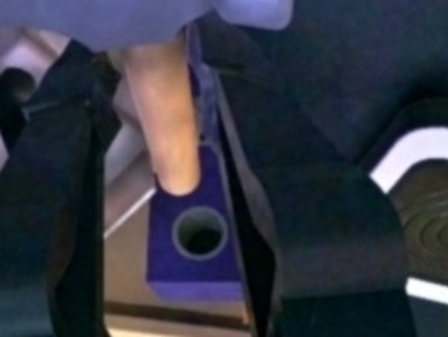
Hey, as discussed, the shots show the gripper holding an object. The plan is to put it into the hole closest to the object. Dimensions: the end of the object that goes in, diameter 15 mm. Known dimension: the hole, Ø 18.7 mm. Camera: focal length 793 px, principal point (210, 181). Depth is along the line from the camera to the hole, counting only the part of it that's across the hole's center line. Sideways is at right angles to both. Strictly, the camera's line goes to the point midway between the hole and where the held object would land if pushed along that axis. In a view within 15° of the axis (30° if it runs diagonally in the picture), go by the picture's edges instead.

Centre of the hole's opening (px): (199, 232)
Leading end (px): (179, 175)
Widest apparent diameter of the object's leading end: 43 px
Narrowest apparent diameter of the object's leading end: 40 px
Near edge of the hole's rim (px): (209, 253)
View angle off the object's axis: 17°
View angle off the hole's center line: 14°
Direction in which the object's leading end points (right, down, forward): [0.03, 0.28, 0.96]
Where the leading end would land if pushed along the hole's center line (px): (197, 216)

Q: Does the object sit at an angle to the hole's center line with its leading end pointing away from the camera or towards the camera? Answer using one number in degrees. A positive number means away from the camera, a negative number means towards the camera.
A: 2

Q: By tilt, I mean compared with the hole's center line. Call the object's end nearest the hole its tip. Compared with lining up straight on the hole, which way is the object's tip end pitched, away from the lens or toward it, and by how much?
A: Away from the lens, 2°

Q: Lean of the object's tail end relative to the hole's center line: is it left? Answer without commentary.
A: No

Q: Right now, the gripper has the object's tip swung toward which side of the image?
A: Left

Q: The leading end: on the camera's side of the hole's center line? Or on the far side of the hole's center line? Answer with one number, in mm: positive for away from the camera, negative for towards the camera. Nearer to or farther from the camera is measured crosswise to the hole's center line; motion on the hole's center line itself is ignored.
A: 7

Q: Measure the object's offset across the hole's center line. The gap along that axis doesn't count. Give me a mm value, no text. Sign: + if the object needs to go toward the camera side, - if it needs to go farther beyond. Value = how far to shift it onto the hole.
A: 7
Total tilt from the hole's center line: 3°
